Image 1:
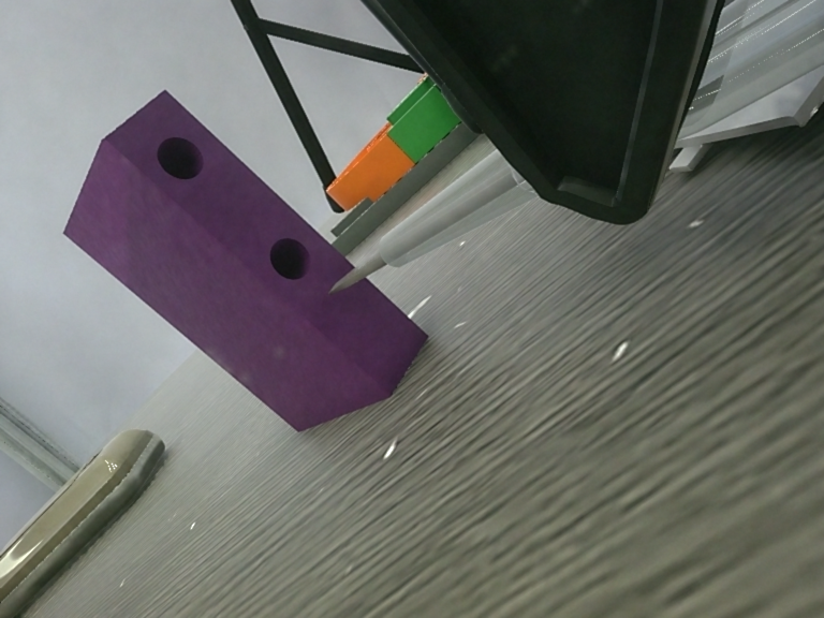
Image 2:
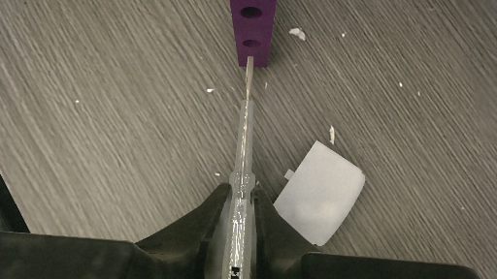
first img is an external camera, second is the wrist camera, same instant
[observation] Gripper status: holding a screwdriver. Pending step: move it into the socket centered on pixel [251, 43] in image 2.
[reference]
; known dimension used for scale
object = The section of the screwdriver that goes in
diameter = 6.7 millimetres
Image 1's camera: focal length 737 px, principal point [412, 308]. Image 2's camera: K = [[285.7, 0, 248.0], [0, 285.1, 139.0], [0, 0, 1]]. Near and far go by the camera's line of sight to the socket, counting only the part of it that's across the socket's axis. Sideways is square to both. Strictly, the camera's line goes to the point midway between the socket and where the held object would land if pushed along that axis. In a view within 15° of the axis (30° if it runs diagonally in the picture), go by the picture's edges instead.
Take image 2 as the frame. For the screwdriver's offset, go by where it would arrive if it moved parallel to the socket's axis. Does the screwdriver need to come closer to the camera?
Yes.

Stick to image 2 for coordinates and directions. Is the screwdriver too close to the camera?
No.
